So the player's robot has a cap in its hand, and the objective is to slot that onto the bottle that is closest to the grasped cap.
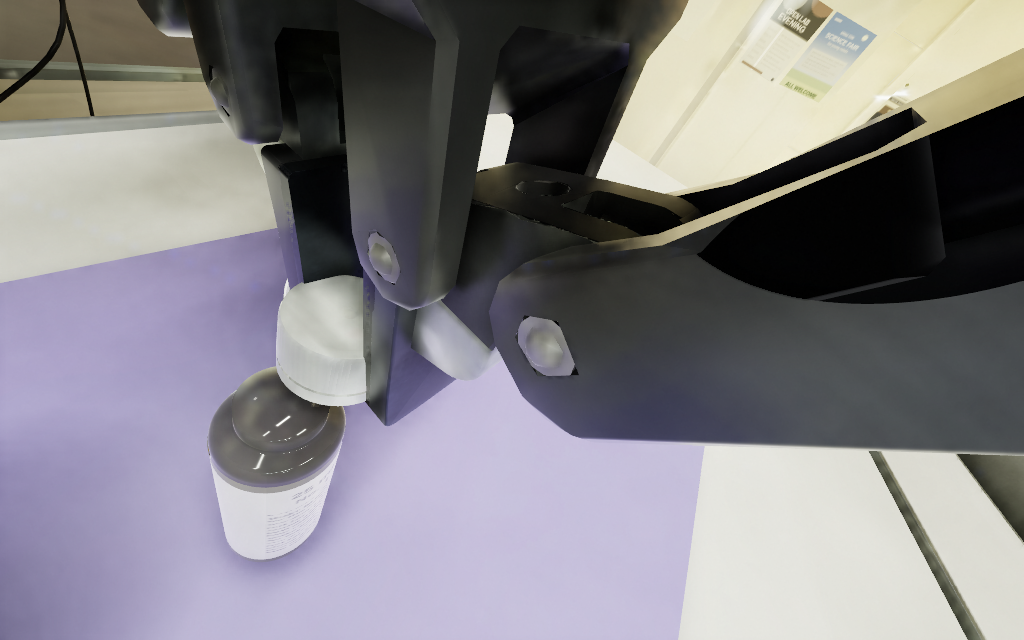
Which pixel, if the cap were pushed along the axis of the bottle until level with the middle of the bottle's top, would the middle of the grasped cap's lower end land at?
[336, 379]
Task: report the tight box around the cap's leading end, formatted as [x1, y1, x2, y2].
[276, 320, 396, 407]
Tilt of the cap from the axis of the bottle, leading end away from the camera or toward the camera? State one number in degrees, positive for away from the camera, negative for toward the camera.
-2
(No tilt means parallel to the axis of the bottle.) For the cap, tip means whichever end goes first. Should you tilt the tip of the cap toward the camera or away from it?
away
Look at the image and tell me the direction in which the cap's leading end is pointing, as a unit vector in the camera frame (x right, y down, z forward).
[-0.40, 0.69, 0.60]
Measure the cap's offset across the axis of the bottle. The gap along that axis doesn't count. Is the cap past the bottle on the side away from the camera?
Yes
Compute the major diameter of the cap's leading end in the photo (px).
120 px
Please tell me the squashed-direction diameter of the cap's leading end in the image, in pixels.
87 px
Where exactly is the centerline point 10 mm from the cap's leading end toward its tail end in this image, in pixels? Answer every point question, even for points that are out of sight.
[347, 325]
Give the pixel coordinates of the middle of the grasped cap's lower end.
[340, 359]
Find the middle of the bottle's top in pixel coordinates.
[284, 399]
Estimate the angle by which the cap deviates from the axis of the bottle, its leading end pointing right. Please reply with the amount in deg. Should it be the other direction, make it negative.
1
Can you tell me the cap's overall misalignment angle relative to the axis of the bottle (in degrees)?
2°
